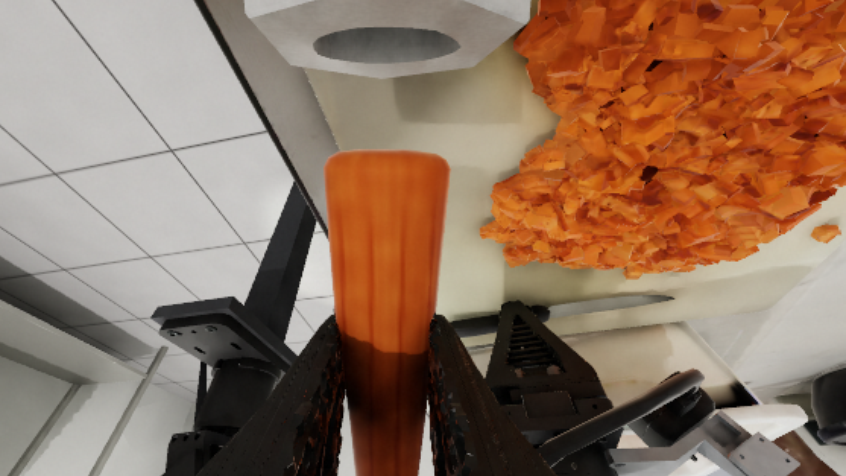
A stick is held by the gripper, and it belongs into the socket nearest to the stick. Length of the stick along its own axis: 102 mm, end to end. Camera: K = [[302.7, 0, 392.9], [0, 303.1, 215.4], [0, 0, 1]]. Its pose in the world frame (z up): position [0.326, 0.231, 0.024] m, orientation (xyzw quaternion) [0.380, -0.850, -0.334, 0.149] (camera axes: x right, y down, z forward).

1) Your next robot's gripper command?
It's lined up and straight, so slide it straight in.
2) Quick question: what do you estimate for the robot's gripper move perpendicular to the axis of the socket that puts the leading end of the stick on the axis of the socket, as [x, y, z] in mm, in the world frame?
[-0.6, -0.4, -0.3]
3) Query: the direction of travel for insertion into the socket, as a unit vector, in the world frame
[0.65, -0.56, -0.52]
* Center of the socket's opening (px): (387, 48)
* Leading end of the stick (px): (385, 149)
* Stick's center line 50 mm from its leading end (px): (386, 350)
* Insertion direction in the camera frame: [-0.01, -0.98, -0.20]
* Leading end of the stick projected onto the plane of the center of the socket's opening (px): (383, 47)
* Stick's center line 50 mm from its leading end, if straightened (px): (389, 352)
